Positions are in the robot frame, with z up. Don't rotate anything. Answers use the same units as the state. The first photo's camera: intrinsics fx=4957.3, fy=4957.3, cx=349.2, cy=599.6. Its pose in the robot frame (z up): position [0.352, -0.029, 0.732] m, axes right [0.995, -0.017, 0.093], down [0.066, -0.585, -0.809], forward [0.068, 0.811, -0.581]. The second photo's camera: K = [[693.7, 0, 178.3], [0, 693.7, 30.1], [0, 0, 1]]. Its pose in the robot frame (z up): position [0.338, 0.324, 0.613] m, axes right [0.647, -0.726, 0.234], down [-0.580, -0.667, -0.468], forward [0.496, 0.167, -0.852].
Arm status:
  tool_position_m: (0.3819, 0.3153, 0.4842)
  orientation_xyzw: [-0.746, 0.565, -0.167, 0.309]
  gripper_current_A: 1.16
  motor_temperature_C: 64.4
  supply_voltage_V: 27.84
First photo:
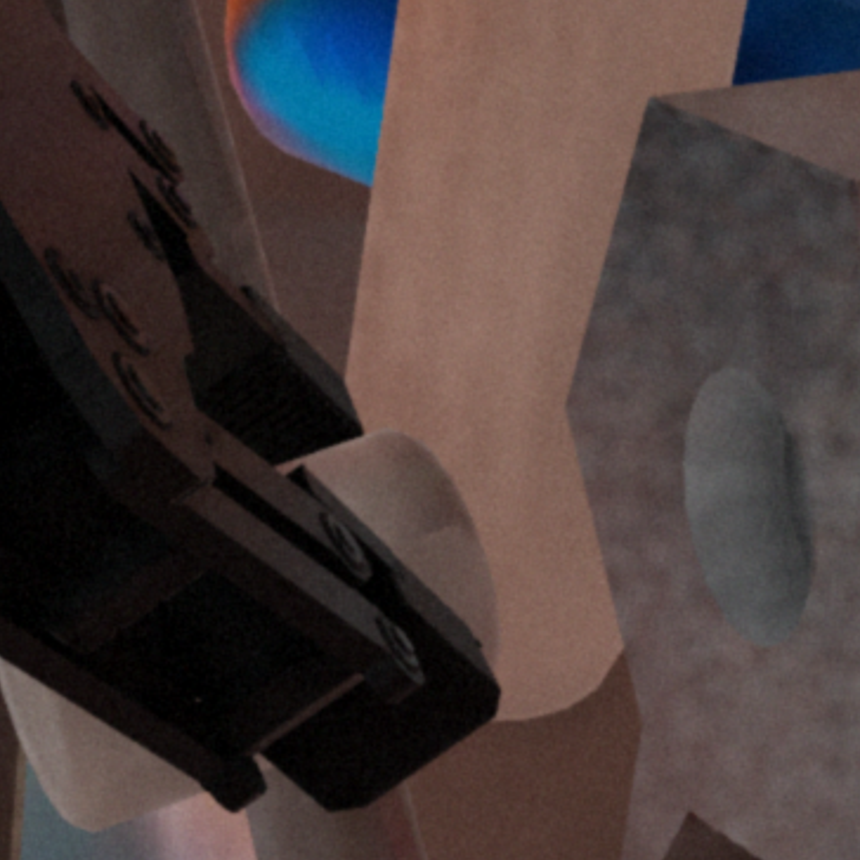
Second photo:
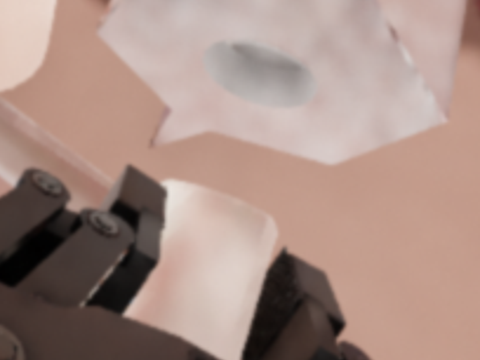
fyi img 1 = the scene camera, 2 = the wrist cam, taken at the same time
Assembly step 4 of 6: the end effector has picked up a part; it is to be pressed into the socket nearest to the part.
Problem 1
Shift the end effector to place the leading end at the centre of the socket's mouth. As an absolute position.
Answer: (0.4090, 0.3263, 0.4838)

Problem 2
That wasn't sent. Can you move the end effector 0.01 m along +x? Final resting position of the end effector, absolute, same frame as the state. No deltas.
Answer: (0.3919, 0.3153, 0.4842)
